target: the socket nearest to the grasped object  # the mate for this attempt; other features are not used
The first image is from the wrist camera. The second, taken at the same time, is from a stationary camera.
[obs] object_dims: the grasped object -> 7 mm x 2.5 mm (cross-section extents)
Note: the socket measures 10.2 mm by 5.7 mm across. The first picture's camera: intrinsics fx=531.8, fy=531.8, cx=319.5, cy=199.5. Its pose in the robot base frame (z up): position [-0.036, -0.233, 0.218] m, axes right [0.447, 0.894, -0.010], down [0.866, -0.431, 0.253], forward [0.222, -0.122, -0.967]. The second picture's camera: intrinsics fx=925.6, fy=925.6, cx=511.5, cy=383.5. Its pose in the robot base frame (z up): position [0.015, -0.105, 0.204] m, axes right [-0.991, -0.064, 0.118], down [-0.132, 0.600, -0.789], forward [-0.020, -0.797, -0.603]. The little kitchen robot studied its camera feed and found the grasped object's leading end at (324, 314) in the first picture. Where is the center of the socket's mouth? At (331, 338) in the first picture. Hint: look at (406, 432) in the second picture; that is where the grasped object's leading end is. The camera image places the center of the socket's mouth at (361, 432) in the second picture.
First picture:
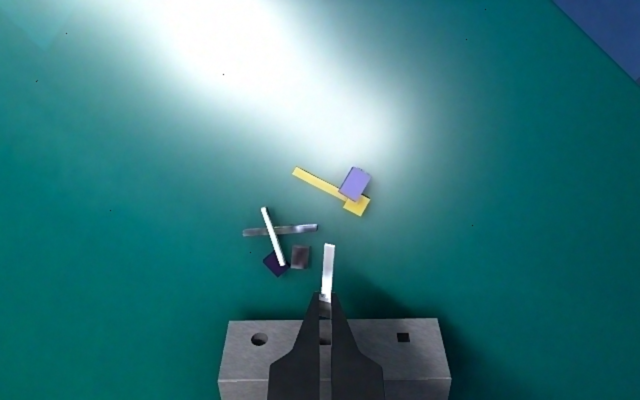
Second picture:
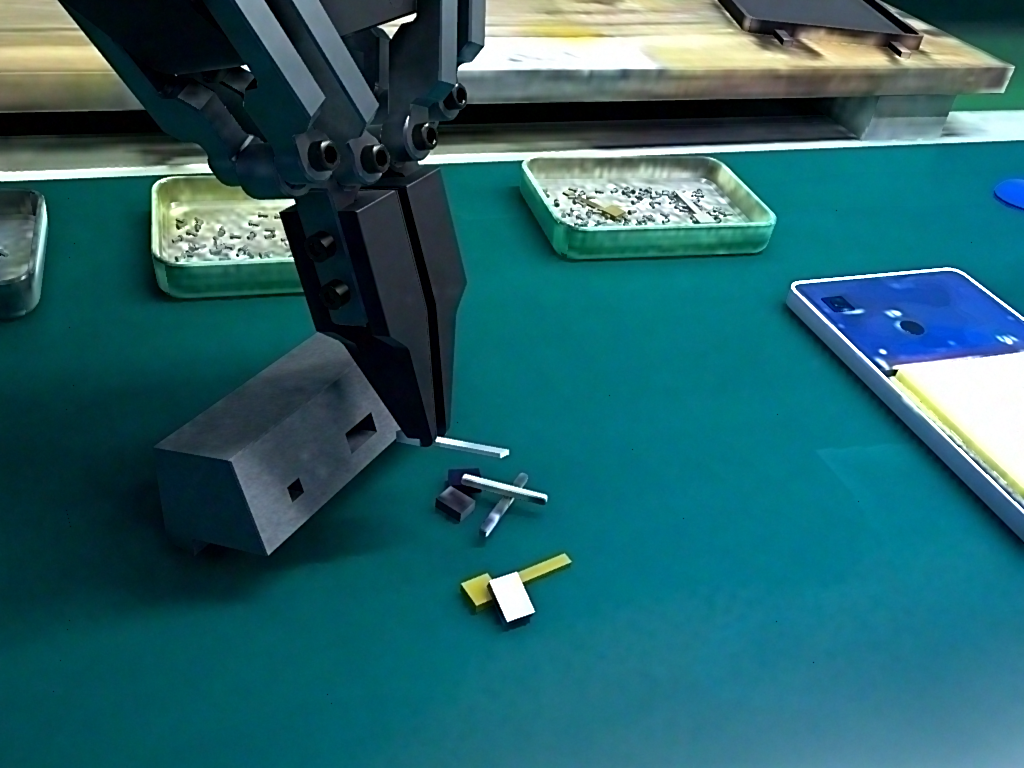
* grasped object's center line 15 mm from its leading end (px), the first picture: (326, 279)
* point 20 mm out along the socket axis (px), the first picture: (330, 295)
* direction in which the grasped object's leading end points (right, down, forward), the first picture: [-0.04, 0.82, 0.58]
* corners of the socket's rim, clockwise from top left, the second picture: (345, 433), (371, 411), (377, 431), (351, 454)
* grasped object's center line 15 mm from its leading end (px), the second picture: (456, 441)
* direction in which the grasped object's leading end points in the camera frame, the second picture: [-0.82, -0.11, 0.56]
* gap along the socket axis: 12.0 mm
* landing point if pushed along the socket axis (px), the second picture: (366, 427)
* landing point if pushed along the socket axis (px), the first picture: (325, 339)

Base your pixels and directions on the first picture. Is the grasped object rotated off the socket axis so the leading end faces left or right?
left

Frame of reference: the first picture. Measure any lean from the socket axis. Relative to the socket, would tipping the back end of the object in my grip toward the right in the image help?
No

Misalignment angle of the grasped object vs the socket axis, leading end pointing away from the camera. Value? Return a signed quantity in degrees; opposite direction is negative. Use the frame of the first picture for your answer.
0.2

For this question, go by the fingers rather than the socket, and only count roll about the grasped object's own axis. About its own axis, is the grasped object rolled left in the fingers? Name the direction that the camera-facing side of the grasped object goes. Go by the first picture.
yes

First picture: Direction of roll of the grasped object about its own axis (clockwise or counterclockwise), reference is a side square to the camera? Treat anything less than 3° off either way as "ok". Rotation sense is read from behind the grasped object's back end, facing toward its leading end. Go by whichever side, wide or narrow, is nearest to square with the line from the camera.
clockwise

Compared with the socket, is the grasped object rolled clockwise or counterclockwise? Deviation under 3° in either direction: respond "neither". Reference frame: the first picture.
clockwise

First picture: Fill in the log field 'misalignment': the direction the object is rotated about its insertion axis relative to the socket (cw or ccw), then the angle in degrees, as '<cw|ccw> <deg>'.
cw 16.3

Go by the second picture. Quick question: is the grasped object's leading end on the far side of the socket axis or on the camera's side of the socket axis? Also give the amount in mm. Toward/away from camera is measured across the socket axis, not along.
1.4 mm to the far side

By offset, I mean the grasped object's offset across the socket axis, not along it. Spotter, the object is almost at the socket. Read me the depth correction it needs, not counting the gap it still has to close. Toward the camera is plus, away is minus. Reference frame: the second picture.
+1.4 mm

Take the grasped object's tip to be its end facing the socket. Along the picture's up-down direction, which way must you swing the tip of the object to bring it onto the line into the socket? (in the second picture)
Downward

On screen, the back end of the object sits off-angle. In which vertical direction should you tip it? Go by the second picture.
Up
